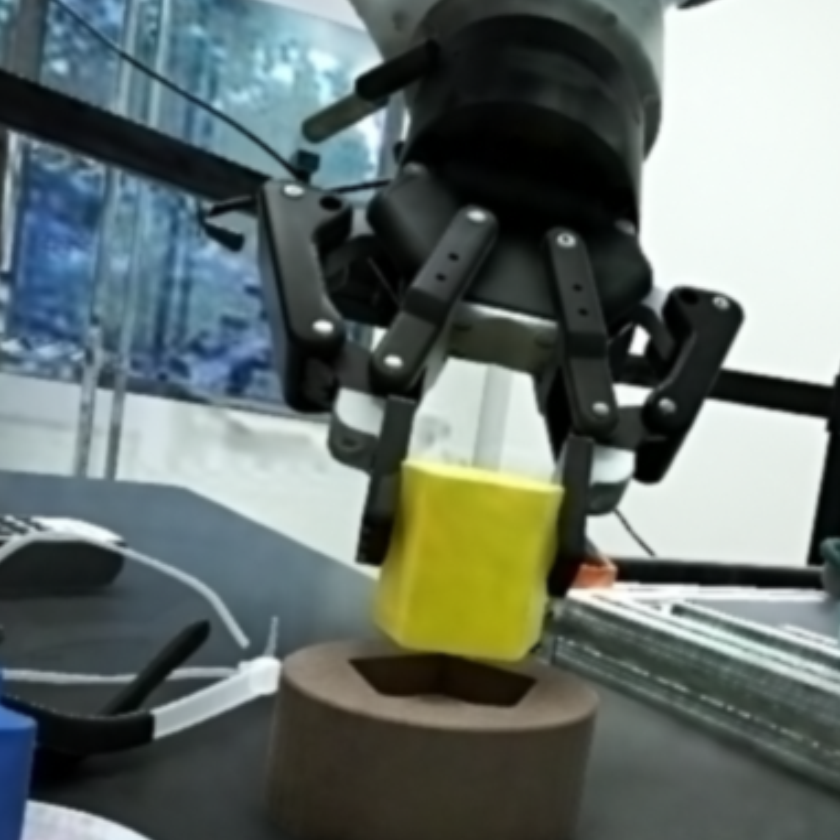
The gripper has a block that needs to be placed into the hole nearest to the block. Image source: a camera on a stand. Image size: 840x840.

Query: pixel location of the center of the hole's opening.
[445, 677]
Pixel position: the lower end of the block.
[457, 637]
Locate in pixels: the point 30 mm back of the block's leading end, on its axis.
[478, 514]
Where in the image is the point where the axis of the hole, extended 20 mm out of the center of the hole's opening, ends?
[458, 595]
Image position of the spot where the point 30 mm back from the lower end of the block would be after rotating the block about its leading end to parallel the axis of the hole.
[476, 514]
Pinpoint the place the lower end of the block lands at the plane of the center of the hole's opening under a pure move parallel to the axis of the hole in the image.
[452, 674]
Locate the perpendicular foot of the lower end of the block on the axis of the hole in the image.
[451, 640]
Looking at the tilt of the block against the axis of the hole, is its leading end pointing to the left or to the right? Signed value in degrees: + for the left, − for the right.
1
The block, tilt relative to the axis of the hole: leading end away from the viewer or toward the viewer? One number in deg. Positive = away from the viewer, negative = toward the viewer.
0
